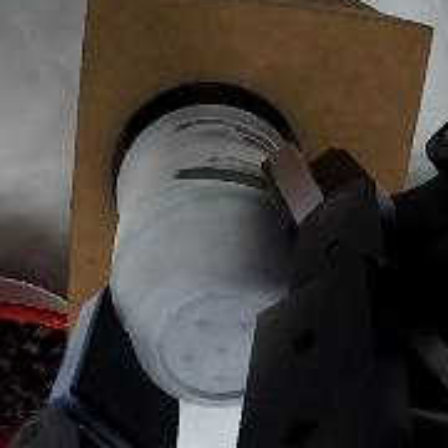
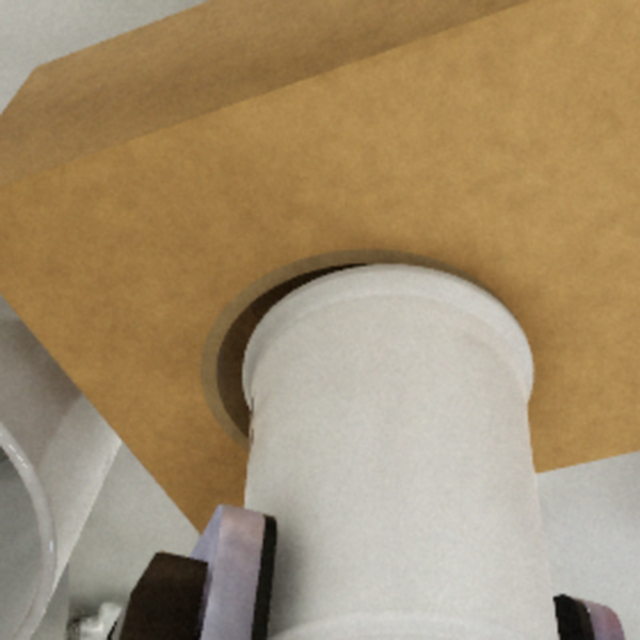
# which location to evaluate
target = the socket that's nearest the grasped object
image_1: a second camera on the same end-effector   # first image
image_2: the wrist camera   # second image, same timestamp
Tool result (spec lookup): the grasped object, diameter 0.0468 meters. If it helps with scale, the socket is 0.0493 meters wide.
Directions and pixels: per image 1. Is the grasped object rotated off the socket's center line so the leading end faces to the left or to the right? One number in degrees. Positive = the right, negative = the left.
-1

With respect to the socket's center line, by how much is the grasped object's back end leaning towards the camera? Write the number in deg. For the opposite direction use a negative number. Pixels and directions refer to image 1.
1

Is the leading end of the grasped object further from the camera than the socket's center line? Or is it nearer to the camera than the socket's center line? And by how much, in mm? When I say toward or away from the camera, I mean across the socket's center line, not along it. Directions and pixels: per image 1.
further, 4 mm

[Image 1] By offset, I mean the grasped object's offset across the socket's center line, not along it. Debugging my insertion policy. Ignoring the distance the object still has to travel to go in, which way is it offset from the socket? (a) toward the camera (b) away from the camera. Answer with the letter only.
b
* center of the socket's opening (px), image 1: (207, 178)
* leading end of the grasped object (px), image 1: (209, 194)
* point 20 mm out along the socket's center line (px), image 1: (208, 206)
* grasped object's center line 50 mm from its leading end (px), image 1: (216, 283)
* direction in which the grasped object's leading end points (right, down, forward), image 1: [-0.07, -0.22, 0.97]
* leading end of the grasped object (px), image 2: (386, 376)
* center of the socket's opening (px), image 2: (365, 383)
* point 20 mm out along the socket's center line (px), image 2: (368, 480)
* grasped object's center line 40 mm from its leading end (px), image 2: (392, 601)
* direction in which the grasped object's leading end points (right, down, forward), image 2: [0.01, -0.66, 0.75]
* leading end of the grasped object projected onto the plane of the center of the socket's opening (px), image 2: (386, 373)
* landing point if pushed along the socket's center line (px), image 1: (209, 193)

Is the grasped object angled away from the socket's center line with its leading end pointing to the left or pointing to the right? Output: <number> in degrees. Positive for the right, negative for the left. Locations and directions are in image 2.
1
